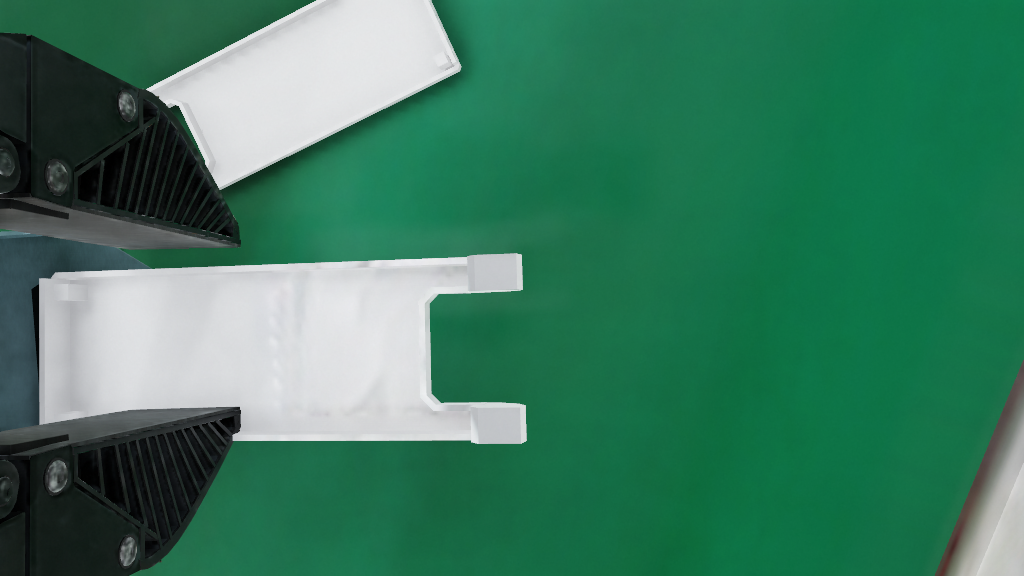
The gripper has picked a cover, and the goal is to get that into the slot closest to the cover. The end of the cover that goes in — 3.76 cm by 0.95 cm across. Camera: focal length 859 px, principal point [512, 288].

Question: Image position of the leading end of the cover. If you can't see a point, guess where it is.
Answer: [53, 356]
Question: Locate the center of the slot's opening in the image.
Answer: [55, 367]
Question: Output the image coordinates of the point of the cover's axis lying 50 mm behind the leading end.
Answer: [263, 352]
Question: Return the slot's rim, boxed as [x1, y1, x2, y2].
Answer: [32, 277, 75, 455]
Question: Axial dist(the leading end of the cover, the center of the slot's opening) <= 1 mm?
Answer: yes
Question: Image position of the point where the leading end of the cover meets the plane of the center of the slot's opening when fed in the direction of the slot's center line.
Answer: [50, 356]
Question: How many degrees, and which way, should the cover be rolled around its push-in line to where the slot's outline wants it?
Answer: 8° counterclockwise.
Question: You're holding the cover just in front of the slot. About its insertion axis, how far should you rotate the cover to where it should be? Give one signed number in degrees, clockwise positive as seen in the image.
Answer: -8°
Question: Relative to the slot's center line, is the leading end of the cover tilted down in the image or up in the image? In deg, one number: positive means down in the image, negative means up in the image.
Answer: 1
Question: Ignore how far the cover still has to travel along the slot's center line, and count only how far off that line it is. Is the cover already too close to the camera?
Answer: Yes
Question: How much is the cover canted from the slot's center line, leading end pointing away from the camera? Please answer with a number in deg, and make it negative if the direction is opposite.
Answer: 3
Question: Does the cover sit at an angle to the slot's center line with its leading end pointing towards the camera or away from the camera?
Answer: away
